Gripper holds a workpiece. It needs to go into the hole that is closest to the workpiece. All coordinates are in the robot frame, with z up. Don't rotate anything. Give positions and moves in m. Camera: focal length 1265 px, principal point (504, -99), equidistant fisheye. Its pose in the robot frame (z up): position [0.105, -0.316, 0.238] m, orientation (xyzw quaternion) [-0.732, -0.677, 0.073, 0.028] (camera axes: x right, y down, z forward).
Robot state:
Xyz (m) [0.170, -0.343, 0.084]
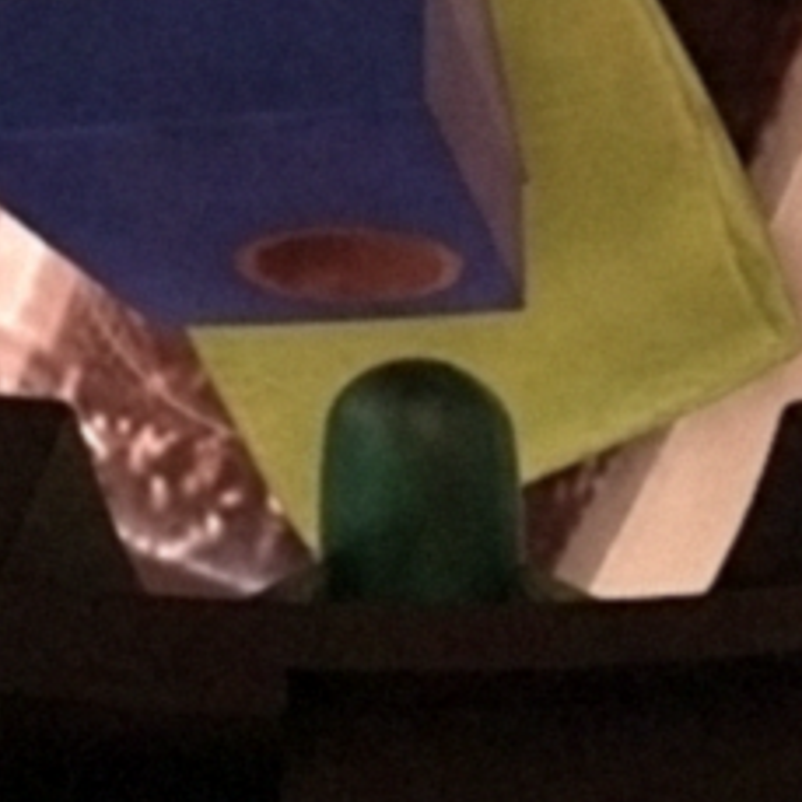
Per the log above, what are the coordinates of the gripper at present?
[0.170, -0.343, 0.084]

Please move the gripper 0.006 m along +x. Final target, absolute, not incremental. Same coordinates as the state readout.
[0.176, -0.343, 0.084]
